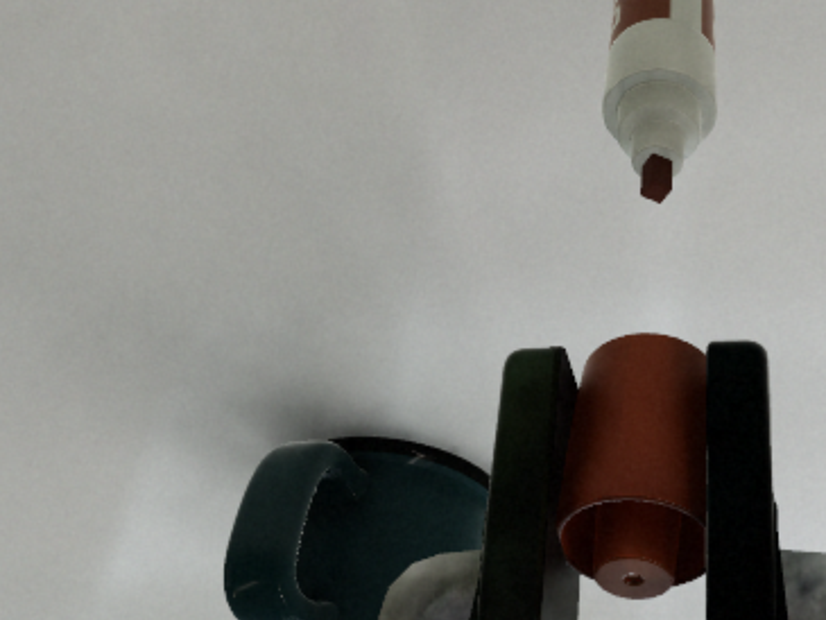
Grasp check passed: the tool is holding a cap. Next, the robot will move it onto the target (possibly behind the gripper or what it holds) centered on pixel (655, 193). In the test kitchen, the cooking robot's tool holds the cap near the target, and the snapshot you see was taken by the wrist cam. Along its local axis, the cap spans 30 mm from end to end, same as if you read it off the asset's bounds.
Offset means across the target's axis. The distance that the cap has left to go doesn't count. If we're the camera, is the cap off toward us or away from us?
away from us
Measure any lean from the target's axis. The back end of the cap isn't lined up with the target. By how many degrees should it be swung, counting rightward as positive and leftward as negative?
+2.0°
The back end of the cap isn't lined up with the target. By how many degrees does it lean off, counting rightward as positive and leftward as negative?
-2.0°
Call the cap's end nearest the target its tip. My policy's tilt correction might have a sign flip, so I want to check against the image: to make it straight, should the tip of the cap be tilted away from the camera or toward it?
The tip should be tilted toward the camera.
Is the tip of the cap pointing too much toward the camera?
No
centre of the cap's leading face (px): [650, 379]
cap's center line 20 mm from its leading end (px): [639, 504]
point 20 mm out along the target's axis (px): [651, 300]
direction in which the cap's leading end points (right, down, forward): [0.08, -0.71, 0.70]
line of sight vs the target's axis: 45.1°
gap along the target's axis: 29.1 mm
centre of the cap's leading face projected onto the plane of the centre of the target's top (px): [657, 218]
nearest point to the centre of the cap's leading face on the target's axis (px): [648, 355]
